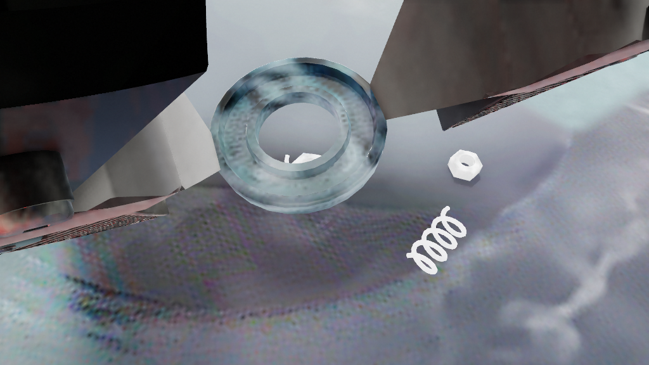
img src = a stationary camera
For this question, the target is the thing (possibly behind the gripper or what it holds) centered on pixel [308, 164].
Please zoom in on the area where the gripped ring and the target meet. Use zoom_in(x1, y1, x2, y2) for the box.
zoom_in(160, 0, 420, 260)
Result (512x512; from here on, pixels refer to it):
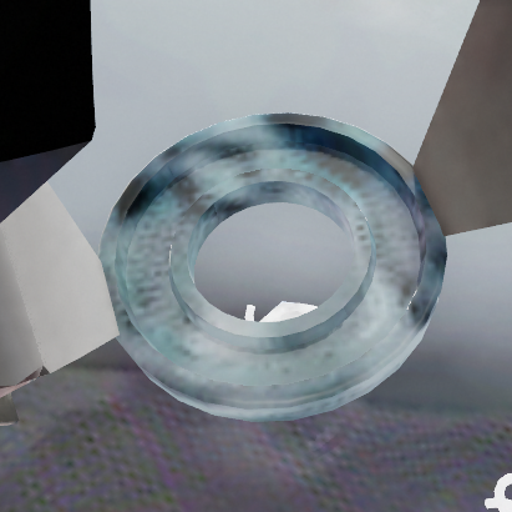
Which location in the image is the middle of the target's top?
(293, 325)
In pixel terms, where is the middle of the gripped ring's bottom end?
(274, 268)
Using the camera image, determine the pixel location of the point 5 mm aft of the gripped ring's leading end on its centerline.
(270, 248)
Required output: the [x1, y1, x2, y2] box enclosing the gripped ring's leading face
[111, 138, 441, 422]
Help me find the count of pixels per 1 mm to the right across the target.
6.9
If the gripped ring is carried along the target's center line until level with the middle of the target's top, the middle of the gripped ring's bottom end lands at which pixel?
(274, 301)
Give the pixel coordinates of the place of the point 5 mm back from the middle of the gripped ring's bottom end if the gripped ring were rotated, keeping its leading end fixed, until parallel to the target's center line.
(274, 243)
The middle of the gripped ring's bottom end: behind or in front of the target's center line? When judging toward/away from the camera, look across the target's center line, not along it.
behind
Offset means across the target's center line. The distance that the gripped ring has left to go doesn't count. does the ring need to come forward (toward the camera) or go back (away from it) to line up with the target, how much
forward, 4.4 mm
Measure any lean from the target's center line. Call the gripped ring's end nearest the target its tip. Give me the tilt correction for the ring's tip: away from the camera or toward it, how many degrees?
Toward the camera, 10°
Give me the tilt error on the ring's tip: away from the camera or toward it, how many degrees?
Away from the camera, 10°
